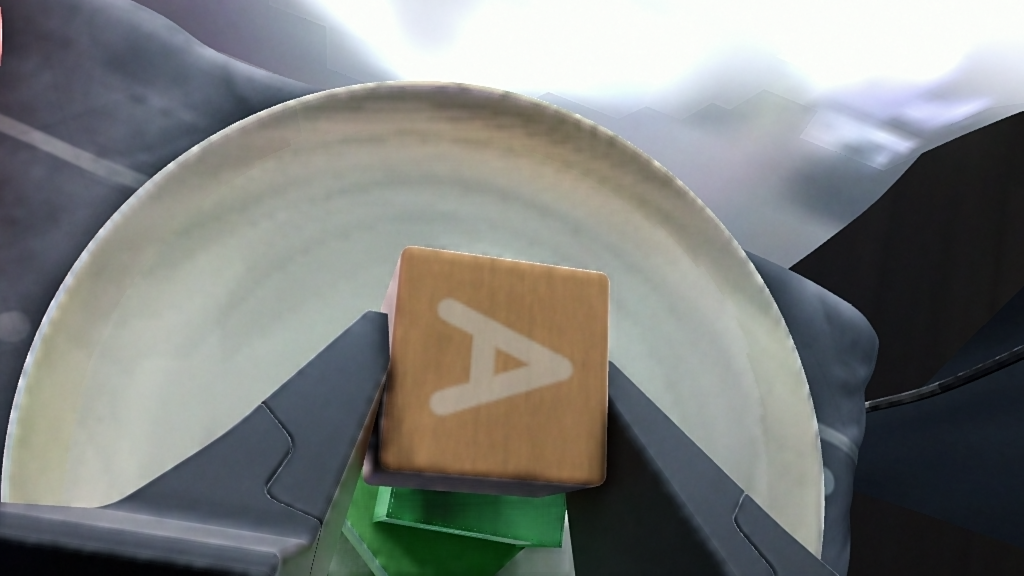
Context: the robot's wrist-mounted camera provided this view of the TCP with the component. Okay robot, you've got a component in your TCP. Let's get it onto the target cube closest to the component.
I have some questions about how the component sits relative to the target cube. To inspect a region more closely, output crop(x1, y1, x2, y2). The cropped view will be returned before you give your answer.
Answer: crop(290, 156, 710, 576)
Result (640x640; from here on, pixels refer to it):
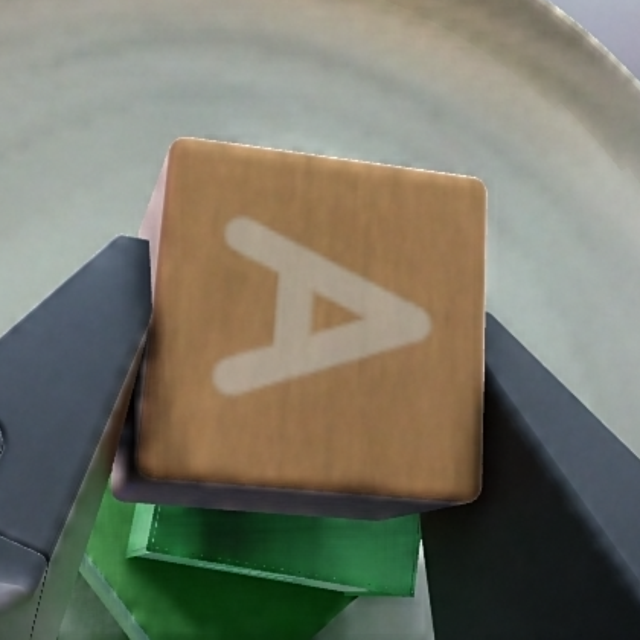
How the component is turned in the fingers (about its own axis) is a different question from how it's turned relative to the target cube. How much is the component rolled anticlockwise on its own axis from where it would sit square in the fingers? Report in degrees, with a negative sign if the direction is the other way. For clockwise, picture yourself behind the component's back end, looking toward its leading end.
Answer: +5.3
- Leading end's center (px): [261, 371]
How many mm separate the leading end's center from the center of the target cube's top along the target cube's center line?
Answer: Unclear from nearly end-on: roughly 6 to 22 mm. A look from the side would help.
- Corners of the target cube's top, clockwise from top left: [197, 278], [448, 332], [415, 598], [143, 552]
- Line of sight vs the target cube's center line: 14.3°
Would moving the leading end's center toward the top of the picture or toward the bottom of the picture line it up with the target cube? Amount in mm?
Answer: Down, 5.3 mm
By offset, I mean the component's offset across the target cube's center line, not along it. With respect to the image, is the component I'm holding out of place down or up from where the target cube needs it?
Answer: up
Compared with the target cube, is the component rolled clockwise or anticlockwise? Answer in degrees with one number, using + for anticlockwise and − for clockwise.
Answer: +5.7
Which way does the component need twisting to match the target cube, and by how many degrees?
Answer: Clockwise, 5.7°
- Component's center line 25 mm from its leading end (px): [315, 324]
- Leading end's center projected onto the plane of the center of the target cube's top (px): [243, 387]
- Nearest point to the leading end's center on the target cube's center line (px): [327, 424]
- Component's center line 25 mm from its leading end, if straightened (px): [315, 325]
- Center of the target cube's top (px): [304, 436]
